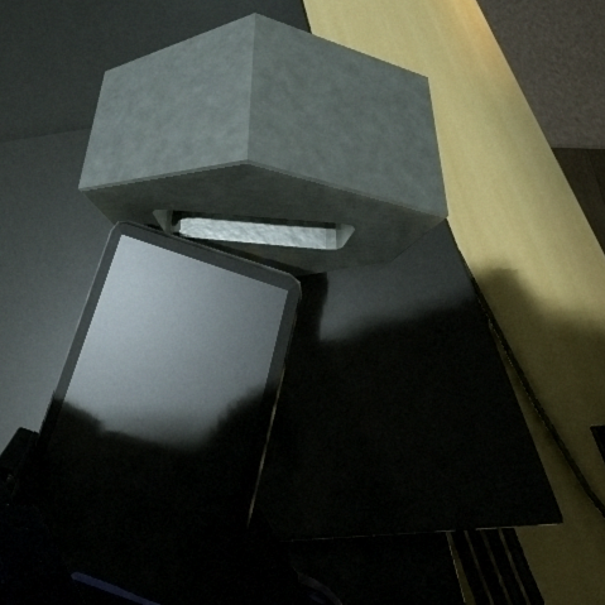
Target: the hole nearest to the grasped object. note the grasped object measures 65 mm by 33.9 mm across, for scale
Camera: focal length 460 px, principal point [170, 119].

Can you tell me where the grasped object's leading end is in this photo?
[207, 248]
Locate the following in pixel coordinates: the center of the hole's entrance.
[249, 230]
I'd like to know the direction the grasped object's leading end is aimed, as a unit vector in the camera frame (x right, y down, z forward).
[0.31, -0.91, 0.27]
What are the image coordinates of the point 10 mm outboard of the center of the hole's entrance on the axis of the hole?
[248, 259]
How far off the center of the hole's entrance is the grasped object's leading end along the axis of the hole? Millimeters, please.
8 mm
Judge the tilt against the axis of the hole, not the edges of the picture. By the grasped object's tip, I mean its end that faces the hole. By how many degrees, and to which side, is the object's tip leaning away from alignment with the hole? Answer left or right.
12 degrees, right
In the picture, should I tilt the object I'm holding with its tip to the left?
Yes
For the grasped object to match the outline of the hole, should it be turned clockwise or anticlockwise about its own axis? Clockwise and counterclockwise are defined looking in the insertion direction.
anticlockwise
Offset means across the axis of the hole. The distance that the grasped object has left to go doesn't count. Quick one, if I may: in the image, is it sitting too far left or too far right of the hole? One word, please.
left
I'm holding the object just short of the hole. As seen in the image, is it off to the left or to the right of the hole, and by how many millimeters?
To the left, 14 mm
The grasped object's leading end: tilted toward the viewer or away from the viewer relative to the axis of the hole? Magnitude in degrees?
toward, 9°
